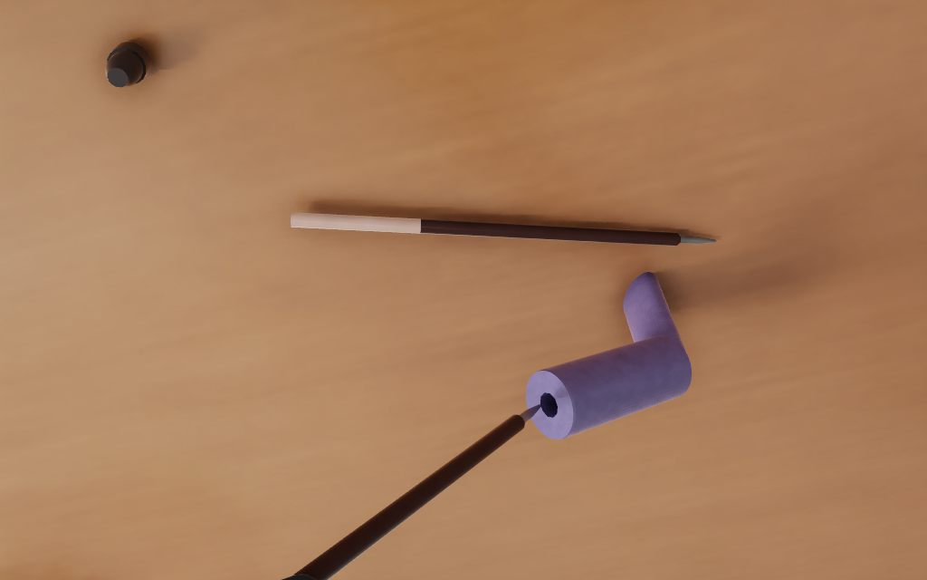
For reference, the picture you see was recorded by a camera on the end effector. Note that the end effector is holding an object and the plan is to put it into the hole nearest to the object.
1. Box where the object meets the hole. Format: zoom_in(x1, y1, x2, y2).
zoom_in(420, 340, 590, 510)
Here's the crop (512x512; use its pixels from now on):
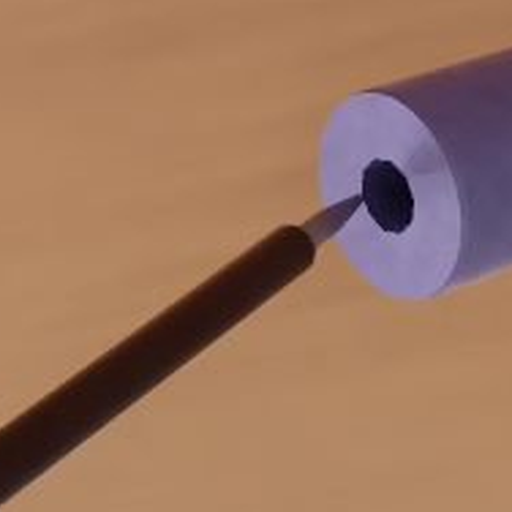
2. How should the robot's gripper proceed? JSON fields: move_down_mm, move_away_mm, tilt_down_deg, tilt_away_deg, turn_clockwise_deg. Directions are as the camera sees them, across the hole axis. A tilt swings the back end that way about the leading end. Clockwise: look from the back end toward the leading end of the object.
{"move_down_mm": 0.6, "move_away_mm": 2.0, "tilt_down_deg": -10, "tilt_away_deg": 20, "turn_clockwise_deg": 0}
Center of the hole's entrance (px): (387, 196)
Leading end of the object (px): (362, 196)
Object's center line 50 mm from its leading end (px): (11, 459)
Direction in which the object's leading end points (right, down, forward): [0.51, -0.22, 0.83]
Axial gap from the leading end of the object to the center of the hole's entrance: 4.0 mm
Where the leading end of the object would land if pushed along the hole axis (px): (400, 184)
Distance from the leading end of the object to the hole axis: 2.1 mm
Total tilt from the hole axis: 22°
